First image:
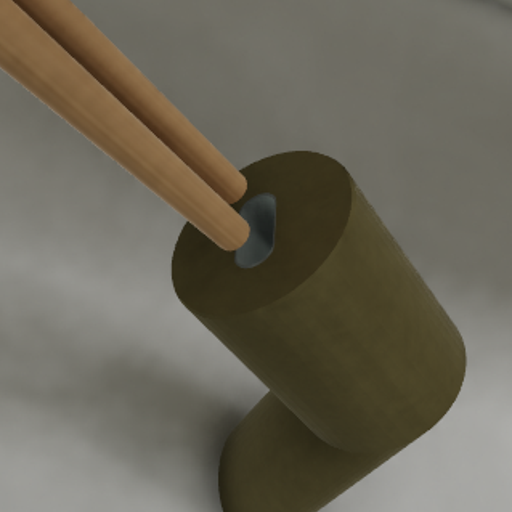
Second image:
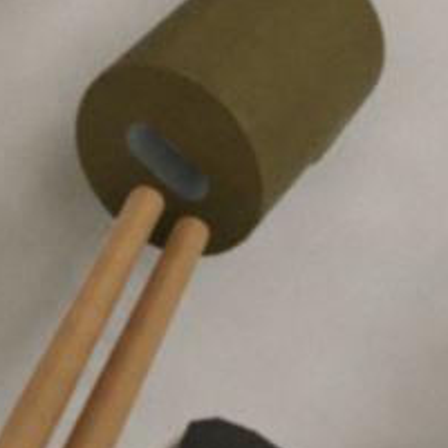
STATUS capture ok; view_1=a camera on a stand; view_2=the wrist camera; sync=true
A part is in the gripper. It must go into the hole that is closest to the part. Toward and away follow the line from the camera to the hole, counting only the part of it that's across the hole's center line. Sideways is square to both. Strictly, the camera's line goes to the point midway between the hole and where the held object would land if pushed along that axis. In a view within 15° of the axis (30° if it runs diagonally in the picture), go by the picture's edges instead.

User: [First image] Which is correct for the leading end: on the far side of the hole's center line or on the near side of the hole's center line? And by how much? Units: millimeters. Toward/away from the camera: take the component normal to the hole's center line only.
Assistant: 5.9 mm to the near side
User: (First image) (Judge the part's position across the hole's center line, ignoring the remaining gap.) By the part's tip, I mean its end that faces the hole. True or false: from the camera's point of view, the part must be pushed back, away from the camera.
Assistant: True
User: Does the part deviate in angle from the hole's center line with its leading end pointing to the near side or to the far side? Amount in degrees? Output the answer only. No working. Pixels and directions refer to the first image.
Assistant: 11° to the far side
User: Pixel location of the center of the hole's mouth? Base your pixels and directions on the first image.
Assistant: (255,229)
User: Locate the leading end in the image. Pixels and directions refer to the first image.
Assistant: (236,215)
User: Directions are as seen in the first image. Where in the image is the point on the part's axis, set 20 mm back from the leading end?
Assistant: (152,138)
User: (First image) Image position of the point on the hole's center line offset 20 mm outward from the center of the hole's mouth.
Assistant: (179,139)
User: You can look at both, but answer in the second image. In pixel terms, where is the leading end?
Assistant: (172,211)
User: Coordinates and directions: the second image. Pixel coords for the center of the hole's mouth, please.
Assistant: (166,162)
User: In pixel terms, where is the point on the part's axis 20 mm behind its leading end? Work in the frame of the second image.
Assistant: (121,312)
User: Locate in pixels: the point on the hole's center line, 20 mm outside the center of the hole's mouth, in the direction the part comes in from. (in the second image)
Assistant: (90,238)
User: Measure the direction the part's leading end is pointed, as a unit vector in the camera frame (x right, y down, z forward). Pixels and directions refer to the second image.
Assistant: [0.27, -0.43, 0.86]
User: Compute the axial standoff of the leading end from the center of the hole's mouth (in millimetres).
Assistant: 8.7
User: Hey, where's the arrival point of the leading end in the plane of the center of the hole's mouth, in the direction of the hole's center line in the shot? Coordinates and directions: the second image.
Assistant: (203,178)
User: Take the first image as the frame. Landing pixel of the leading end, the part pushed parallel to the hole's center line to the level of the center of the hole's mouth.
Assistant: (268,252)
